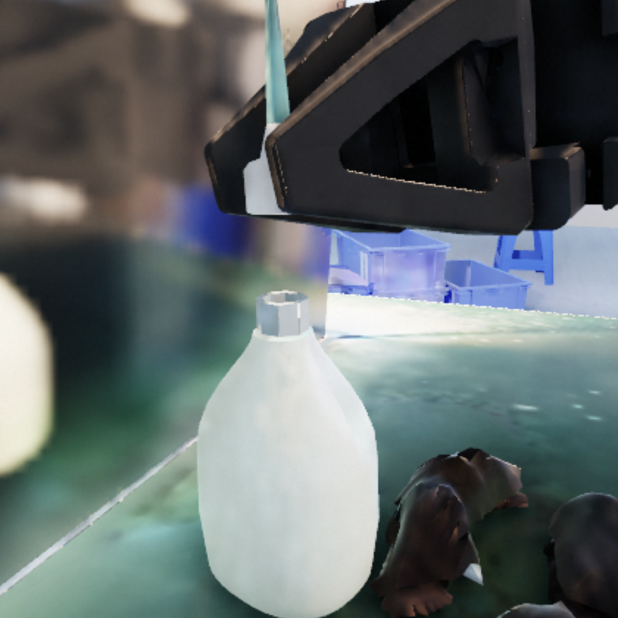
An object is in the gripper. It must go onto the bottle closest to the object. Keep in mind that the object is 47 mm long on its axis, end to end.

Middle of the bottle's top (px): [282, 297]
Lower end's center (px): [284, 211]
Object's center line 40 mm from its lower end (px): [271, 14]
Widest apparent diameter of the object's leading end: 75 px
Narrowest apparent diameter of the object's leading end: 5 px
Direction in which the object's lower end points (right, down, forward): [0.04, 0.98, 0.21]
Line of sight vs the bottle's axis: 74 degrees
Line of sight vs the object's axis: 86 degrees
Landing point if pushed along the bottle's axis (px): [287, 303]
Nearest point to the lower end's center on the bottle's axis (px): [279, 209]
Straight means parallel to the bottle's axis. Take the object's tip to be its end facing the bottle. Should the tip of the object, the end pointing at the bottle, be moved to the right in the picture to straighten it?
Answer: No
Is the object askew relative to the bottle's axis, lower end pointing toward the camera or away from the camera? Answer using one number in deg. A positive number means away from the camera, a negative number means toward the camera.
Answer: -3
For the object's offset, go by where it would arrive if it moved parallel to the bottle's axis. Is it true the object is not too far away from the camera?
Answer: Yes
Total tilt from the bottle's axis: 4 degrees
